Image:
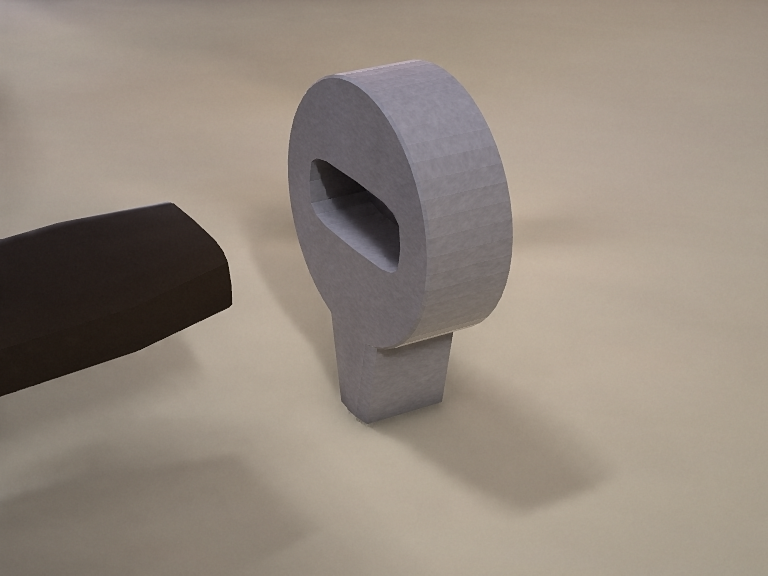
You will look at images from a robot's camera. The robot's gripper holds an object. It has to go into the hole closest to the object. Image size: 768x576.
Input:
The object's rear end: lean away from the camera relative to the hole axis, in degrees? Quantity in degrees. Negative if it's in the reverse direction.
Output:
1
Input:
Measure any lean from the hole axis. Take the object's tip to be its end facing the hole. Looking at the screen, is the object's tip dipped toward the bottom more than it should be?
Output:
No
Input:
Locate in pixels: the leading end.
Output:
(199, 252)
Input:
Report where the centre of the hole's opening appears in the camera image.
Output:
(353, 214)
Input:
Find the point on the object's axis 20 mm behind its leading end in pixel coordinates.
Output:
(100, 285)
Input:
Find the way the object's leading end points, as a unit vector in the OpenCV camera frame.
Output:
[0.84, -0.30, 0.45]
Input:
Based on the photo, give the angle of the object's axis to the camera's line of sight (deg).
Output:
69
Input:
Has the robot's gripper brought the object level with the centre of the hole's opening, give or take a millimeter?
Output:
no
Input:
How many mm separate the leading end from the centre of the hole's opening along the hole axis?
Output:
33 mm
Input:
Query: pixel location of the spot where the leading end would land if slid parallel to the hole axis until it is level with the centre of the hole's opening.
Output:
(353, 217)
